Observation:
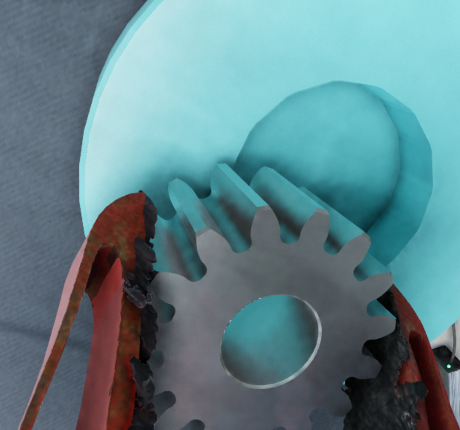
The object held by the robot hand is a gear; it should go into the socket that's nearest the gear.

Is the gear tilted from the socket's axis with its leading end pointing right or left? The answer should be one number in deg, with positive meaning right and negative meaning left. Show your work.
Leading end at [229, 272]
20 mm back along its center line: [261, 324]
If it were straight, that would be at [253, 328]
The difference has a component of 8.0 px right
At about 6.33 px/mm, that's 8.0 / 6.33 = 1.3 mm
Its rear end leans asin(1.3 / 20) = 4° that way, so its leading end points left
Final answer: -4

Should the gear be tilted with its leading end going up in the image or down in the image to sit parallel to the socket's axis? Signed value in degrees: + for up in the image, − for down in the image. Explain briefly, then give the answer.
Leading end at [229, 272]
20 mm back along its center line: [261, 324]
If it were straight, that would be at [253, 328]
The difference has a component of 2.2 px up in the image
At about 5.52 px/mm, that's 2.2 / 5.52 = 0.4 mm
Its rear end leans asin(0.4 / 20) = 1° that way, so its leading end points down in the image
Final answer: 1

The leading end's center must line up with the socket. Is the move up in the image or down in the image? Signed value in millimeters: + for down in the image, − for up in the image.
-11.7

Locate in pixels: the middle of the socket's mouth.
[336, 192]

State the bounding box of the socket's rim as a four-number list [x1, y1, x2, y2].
[229, 81, 432, 289]

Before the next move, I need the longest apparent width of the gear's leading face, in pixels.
227

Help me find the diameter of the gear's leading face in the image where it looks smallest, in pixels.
197

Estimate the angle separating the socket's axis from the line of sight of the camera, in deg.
28

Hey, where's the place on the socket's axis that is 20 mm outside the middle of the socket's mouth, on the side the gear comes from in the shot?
[378, 228]

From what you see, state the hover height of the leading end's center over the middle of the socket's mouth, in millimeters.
6.4

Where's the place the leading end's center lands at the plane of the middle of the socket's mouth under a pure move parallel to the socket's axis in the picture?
[223, 258]

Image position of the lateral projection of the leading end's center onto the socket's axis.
[348, 202]

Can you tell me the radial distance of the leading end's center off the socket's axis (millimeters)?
26.2
